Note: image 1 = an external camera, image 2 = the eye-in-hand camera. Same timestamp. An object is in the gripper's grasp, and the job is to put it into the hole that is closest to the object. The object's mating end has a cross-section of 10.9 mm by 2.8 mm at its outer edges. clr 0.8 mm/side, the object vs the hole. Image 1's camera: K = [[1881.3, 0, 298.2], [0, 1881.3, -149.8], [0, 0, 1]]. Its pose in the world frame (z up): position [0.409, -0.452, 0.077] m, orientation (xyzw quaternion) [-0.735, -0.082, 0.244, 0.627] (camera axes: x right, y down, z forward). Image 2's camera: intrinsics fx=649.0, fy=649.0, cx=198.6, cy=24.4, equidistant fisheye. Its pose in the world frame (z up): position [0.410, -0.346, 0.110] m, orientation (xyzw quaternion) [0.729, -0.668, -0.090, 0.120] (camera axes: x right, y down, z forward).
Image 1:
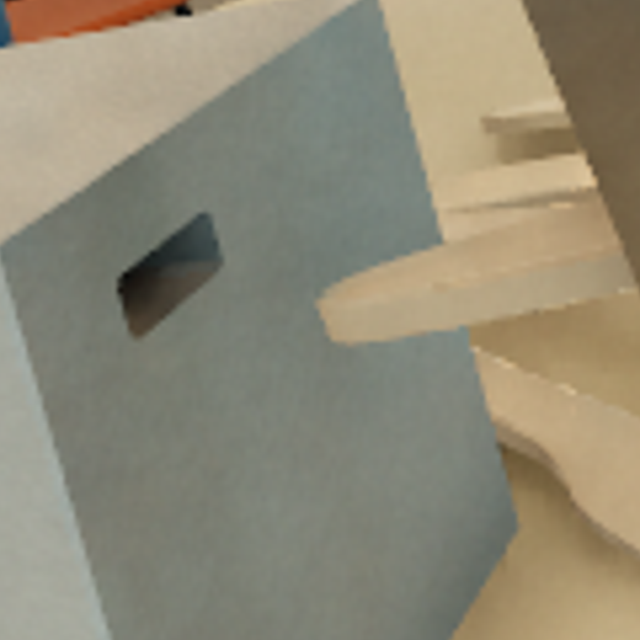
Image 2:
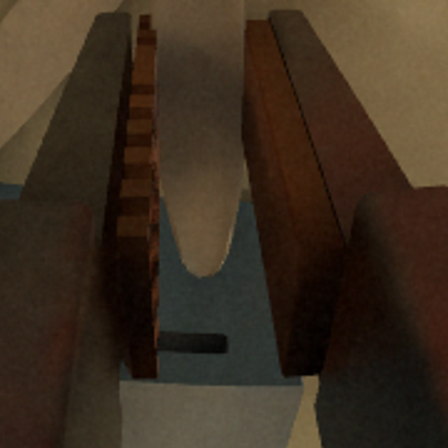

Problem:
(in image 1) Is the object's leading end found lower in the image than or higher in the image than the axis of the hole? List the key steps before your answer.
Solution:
Leading end at (326, 315), hole at (172, 273)
Gap along the axis ≈ 11.4 mm
Pushed straight in, it lands at (172, 328)
Its miss has a component of 55.1 px toward the bottom of the picture
Scale that way ≈ 15.74 px/mm
Offset = 55.1 / 15.74 = 3.5 mm
Answer: lower
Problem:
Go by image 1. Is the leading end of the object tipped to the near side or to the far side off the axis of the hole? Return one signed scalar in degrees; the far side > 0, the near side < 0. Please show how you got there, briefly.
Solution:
If it were straight, the object would be seen about 61° from end-on
It's seen about 66° from end-on
Its tail end leans 66 - 61 = 5° to the far side, so its leading end points to the near side
Answer: -5
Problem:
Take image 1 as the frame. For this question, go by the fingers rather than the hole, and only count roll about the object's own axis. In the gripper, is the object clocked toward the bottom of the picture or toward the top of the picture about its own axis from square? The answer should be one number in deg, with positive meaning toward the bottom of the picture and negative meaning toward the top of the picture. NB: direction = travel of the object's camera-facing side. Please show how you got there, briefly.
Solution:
Across its leading end, its midline runs from (318, 295) to (334, 336)
Square in the fingers, that would run from (318, 295) to (334, 336)
So it's rolled about 0°
Answer: 0
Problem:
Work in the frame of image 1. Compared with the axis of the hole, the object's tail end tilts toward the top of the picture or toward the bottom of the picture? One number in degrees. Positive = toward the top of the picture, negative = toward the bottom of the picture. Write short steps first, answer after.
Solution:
Leading end at (326, 315)
10 mm back along its center line: (472, 278)
If it were straight, that would be at (472, 303)
The difference has a component of 25.4 px toward the top of the picture
At about 17.17 px/mm, that's 25.4 / 17.17 = 1.5 mm
Its tail end leans asin(1.5 / 10) = 9° that way, so its leading end points toward the bottom of the picture
Answer: 9
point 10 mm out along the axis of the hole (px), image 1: (304, 260)
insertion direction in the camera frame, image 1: [-0.87, 0.19, 0.46]
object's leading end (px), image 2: (204, 272)
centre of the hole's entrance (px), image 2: (185, 342)
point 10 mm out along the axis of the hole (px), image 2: (191, 292)
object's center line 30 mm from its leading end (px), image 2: (199, 88)
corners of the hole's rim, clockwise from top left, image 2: (143, 330), (227, 334), (229, 354), (142, 350)
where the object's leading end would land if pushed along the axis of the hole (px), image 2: (196, 328)
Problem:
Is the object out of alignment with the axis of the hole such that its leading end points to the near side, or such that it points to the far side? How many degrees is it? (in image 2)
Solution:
far side, 7 degrees
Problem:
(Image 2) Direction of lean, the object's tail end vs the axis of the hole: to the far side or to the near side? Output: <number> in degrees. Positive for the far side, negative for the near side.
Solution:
-7
